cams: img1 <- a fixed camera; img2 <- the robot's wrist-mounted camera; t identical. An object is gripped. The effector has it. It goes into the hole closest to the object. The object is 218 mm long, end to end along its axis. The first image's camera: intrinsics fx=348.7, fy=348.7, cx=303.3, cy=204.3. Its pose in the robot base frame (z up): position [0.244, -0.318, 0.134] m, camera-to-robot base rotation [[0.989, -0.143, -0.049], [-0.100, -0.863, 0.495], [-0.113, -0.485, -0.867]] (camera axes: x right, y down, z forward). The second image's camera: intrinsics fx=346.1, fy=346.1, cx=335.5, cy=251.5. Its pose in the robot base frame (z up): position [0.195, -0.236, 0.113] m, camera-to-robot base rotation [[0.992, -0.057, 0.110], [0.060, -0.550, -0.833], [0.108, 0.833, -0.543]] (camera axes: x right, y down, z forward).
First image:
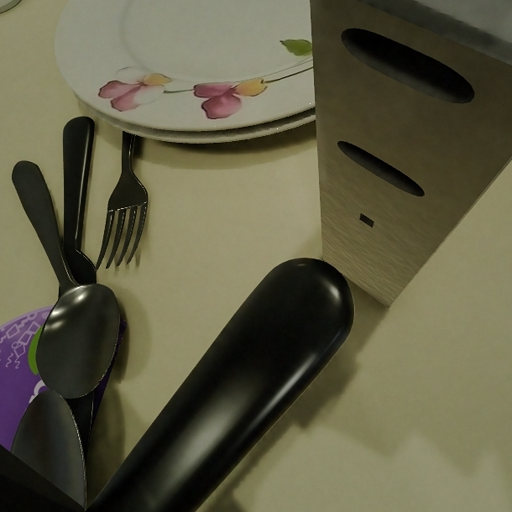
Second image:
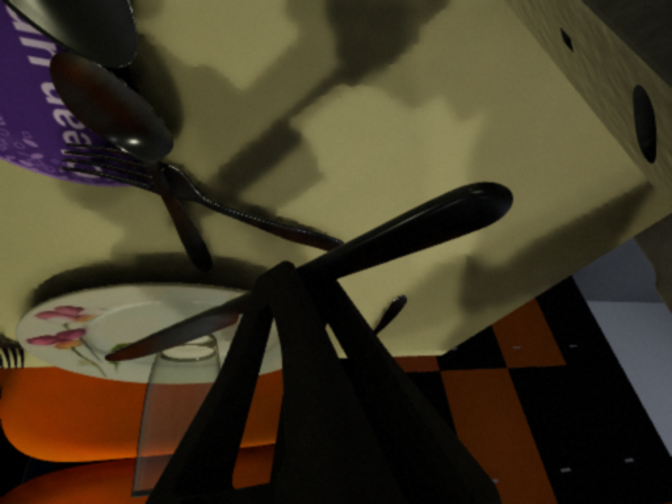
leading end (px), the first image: [334, 267]
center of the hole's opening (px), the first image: [378, 168]
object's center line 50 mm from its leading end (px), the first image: [165, 484]
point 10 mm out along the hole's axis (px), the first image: [353, 198]
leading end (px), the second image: [511, 192]
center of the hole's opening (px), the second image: [644, 128]
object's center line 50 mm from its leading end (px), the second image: [345, 263]
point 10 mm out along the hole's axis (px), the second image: [583, 159]
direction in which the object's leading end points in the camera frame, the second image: [0.76, -0.35, -0.54]
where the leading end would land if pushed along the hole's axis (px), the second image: [633, 129]
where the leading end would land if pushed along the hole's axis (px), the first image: [395, 189]
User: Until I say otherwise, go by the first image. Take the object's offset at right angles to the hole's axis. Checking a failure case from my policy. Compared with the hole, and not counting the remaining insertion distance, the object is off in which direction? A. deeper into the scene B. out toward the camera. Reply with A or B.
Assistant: A
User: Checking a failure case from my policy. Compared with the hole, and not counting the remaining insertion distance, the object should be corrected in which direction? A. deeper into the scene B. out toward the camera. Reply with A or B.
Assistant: B
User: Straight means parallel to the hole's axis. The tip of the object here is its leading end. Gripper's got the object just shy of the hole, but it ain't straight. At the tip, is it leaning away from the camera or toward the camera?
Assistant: Toward
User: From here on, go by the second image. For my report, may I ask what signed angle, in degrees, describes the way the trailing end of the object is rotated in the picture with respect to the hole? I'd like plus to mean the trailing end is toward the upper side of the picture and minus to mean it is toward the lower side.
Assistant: +5°
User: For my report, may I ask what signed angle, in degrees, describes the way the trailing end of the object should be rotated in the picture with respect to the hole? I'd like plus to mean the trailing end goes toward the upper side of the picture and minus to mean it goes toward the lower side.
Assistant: -5°
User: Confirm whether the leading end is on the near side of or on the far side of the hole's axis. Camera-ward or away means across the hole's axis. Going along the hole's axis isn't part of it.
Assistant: far side
